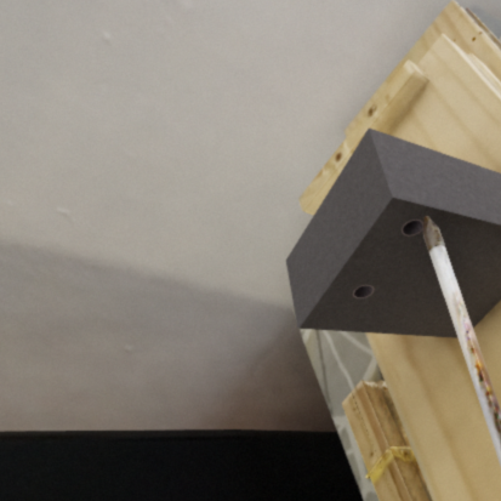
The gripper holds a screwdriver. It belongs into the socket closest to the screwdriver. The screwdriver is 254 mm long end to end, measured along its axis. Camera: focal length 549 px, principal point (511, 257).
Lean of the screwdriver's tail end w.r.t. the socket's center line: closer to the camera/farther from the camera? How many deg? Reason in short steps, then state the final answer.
If it were straight, the screwdriver would be seen about 50° from end-on
It's seen about 55° from end-on
Its tail end leans 55 - 50 = 5° farther from the camera, so its leading end points closer to the camera
So: Farther, 5°
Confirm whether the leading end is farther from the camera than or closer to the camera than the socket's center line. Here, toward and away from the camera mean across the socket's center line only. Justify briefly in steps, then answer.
Leading end at (426, 217), socket at (412, 227)
Gap along the axis ≈ 4.7 mm
Pushed straight in, it lands at (422, 206)
Its miss has a component of 16.9 px closer to the camera
Scale that way ≈ 2.02 px/mm
Offset = 16.9 / 2.02 = 8.4 mm
So: Closer
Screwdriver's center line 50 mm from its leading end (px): (478, 360)
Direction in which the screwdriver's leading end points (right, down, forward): [-0.36, -0.80, 0.47]
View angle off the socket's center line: 50°
